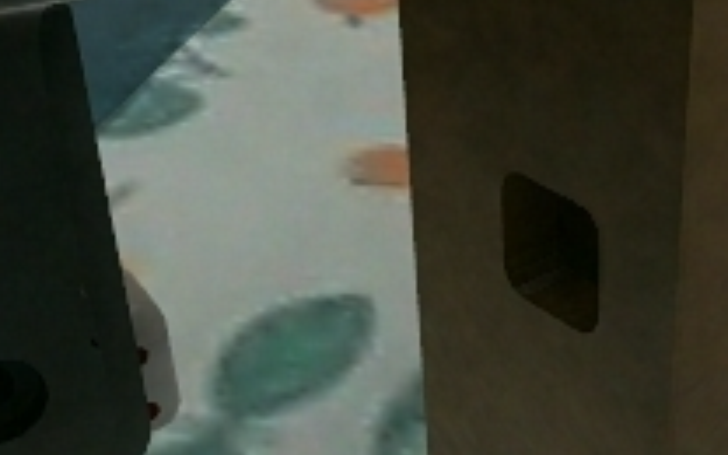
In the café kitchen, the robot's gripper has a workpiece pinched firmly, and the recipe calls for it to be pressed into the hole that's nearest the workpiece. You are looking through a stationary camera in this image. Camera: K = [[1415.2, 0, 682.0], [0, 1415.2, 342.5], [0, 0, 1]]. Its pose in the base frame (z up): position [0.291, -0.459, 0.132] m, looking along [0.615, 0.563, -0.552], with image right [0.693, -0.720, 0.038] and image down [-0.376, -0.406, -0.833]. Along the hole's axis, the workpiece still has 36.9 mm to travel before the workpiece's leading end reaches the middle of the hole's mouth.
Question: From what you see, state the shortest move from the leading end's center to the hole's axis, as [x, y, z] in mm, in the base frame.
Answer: [0.0, -7.5, -3.0]
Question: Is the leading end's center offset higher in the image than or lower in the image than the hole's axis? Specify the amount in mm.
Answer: higher, 6.9 mm
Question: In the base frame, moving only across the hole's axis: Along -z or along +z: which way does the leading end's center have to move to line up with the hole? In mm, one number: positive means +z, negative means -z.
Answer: -3.0
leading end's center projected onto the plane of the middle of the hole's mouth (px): (498, 199)
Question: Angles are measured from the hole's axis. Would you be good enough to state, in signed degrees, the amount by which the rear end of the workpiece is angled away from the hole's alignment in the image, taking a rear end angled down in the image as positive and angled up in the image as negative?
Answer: -6°
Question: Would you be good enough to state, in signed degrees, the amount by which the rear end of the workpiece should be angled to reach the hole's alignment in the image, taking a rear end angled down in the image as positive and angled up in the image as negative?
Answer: +6°
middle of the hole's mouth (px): (549, 253)
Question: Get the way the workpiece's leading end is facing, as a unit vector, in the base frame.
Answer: [0.99, -0.17, 0.00]
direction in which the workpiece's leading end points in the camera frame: [0.80, -0.30, 0.51]
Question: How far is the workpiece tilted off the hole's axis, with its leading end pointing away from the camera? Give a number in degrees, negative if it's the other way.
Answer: -8
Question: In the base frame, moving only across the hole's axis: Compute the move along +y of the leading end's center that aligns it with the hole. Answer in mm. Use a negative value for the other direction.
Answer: -7.5
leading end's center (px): (158, 337)
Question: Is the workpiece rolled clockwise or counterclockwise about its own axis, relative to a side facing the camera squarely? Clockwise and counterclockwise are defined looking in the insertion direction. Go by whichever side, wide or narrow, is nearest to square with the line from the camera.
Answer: clockwise
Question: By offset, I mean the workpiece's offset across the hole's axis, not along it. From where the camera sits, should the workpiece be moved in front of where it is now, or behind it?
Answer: in front
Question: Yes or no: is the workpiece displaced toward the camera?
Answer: No
